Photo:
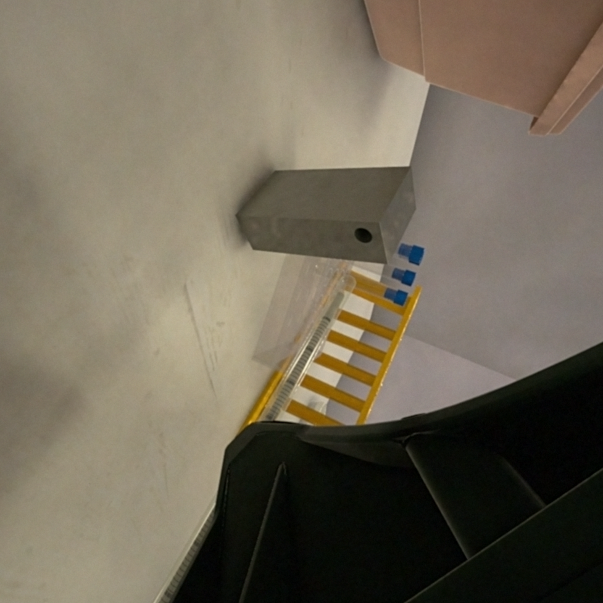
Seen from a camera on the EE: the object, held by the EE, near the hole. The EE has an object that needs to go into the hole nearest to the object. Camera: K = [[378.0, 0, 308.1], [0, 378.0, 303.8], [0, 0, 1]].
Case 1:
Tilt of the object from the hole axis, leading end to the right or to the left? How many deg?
0 degrees
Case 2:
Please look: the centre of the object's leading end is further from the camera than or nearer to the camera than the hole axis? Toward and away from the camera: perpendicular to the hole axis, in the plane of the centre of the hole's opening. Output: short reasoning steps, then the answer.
Leading end at (350, 277), hole at (363, 235)
Gap along the axis ≈ 27.9 mm
Pushed straight in, it lands at (377, 230)
Its miss has a component of 11.4 px nearer to the camera
Scale that way ≈ 1.74 px/mm
Offset = 11.4 / 1.74 = 6.6 mm
Answer: Nearer
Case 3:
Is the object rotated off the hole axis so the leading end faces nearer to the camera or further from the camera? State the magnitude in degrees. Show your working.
If it were straight, the object would be seen about 52° from end-on
It's seen about 61° from end-on
Its back end leans 61 - 52 = 9° further from the camera, so its leading end points nearer to the camera
Answer: 9 degrees nearer
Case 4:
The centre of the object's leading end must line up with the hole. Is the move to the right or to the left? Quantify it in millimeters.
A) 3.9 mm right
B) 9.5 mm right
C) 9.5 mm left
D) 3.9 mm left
D
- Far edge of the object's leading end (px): (348, 280)
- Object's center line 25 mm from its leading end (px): (319, 332)
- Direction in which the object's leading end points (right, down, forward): [0.48, -0.79, 0.38]
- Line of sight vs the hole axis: 46 degrees
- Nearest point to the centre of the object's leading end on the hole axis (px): (336, 281)
